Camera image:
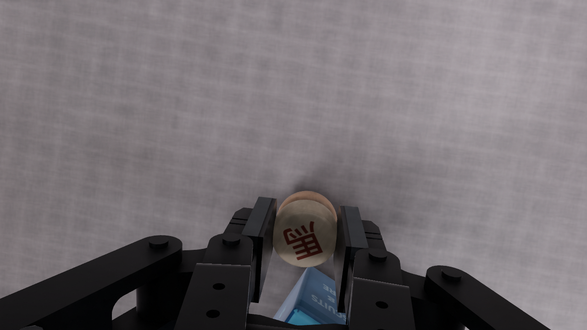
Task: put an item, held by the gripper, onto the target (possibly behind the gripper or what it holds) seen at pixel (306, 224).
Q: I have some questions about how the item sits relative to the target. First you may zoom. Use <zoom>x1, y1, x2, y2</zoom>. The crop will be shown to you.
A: <zoom>230, 190, 350, 310</zoom>
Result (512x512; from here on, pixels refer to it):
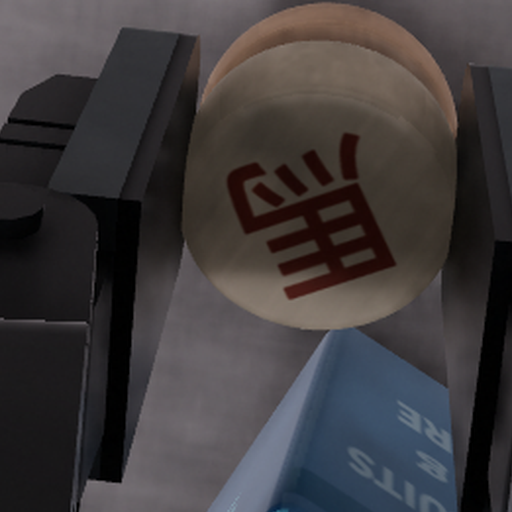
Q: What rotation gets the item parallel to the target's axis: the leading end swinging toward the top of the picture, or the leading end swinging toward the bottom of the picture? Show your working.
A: Leading end at (322, 155)
10 mm back along its center line: (316, 213)
If it were straight, that would be at (318, 186)
The difference has a component of 28.5 px toward the bottom of the picture
At about 11.26 px/mm, that's 28.5 / 11.26 = 2.5 mm
Its rear end leans asin(2.5 / 10) = 14° that way, so its leading end points toward the top of the picture
Answer: down
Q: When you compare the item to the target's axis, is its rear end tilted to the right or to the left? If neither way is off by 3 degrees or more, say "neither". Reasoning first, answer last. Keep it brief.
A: Leading end at (322, 155)
10 mm back along its center line: (316, 213)
If it were straight, that would be at (318, 186)
The difference has a component of 2.0 px to the left
At about 11.57 px/mm, that's 2.0 / 11.57 = 0.2 mm
Its rear end leans asin(0.2 / 10) = 1° that way, so its leading end points to the right
Answer: neither
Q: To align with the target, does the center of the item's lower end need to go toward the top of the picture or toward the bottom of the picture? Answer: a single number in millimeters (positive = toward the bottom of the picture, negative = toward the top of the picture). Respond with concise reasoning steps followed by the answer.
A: Leading end at (322, 155), target at (325, 147)
Gap along the axis ≈ 5.0 mm
Pushed straight on, it lands at (324, 142)
Its miss has a component of 5.5 px toward the top of the picture
Scale that way ≈ 10.33 px/mm
Offset = 5.5 / 10.33 = 0.5 mm
Answer: 0.5
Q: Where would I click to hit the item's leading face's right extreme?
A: (456, 159)
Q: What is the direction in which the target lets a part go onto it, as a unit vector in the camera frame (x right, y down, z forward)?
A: [0.06, -0.12, 0.99]
